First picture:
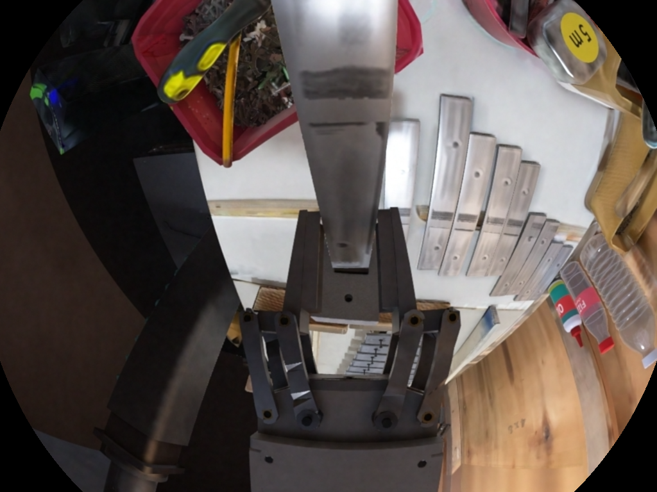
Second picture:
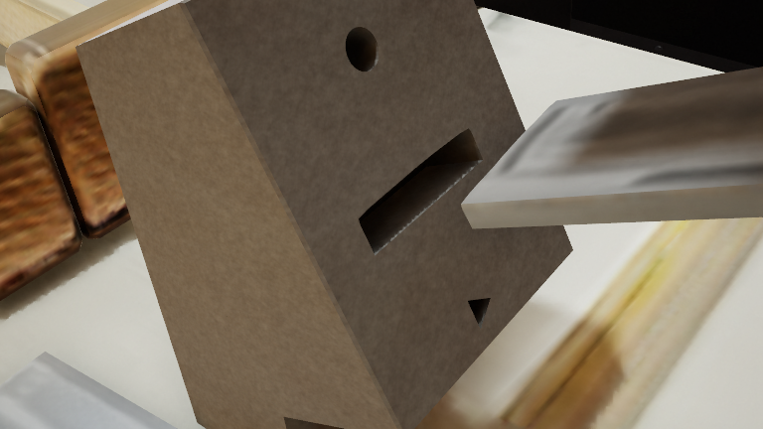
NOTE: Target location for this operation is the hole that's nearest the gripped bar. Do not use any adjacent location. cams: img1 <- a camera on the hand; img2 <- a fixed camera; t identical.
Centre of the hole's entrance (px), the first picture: (350, 270)
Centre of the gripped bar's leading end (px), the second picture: (516, 159)
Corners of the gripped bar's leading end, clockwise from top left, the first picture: (332, 262), (368, 262), (368, 267), (332, 268)
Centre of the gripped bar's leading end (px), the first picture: (350, 265)
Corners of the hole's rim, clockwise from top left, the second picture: (356, 217), (468, 124), (483, 159), (375, 255)
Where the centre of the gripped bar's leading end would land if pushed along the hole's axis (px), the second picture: (416, 171)
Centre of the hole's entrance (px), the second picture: (424, 186)

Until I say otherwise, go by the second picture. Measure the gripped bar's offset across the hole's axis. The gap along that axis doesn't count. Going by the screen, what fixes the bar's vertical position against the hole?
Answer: Bring it lower

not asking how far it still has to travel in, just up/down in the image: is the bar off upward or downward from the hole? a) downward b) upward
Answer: b

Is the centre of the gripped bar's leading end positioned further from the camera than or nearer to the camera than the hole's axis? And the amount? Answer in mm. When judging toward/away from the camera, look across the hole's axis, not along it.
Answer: Nearer, 1.7 mm

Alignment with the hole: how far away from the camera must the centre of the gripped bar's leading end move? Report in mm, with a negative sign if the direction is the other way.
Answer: 1.7
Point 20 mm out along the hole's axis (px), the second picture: (506, 178)
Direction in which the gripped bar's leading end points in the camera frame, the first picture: [0.09, 0.42, 0.90]
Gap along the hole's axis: 24.1 mm

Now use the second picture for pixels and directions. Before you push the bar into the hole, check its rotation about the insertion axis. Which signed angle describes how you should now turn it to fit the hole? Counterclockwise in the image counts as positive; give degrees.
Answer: -5°

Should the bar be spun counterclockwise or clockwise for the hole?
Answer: Clockwise
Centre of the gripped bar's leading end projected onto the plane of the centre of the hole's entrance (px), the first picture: (350, 273)
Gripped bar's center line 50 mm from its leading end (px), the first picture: (349, 240)
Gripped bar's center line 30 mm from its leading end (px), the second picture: (679, 141)

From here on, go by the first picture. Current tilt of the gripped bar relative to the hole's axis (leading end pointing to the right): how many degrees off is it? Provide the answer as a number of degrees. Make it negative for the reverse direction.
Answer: 0

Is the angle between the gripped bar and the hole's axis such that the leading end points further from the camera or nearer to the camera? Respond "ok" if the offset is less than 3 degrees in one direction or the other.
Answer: ok
